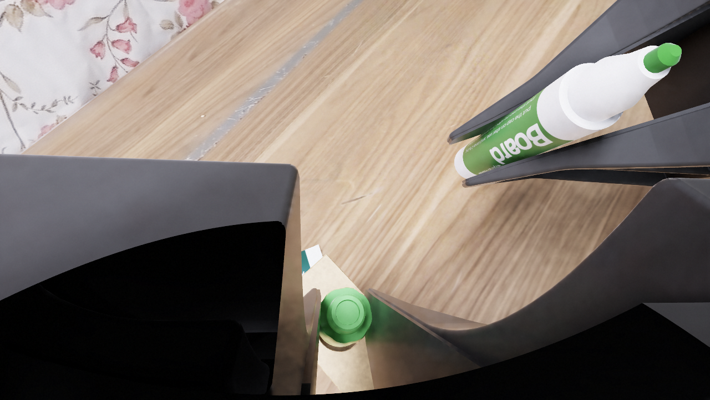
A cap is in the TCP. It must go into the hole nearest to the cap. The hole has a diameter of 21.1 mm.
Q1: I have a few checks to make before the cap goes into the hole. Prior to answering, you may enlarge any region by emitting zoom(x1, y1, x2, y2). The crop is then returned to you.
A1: zoom(290, 280, 400, 390)
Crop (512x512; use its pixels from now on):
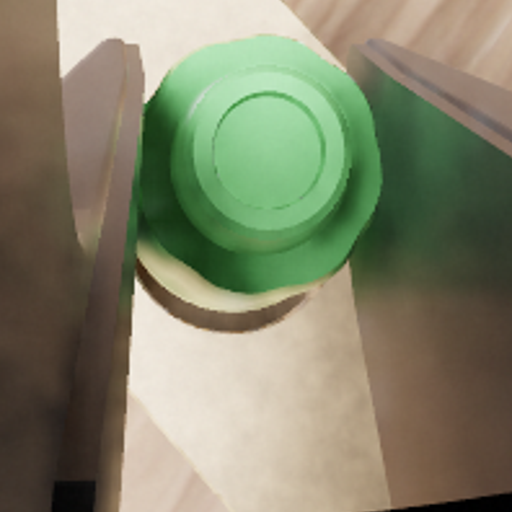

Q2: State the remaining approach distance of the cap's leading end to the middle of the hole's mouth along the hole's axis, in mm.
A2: Unclear when looking along the axis: roughly 20 to 38 mm. A look from the side would settle it.

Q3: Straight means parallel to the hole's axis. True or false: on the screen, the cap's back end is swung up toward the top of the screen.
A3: True

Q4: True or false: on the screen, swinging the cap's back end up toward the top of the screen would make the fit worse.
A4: True

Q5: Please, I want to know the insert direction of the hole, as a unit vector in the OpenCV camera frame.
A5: [-0.05, 0.36, 0.93]

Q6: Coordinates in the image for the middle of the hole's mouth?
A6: (232, 211)

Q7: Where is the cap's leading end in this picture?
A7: (234, 190)

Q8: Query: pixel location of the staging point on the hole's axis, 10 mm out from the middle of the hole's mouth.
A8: (234, 205)

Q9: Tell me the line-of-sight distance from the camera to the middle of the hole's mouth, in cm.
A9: 17.1 cm

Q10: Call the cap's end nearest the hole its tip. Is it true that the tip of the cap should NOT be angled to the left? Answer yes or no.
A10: yes

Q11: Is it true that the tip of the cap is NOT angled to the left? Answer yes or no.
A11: no

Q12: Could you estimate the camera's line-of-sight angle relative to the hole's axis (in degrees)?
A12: 3°

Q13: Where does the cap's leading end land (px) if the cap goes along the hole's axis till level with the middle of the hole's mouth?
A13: (230, 211)

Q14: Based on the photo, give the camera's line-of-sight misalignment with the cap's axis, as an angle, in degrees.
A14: 7°
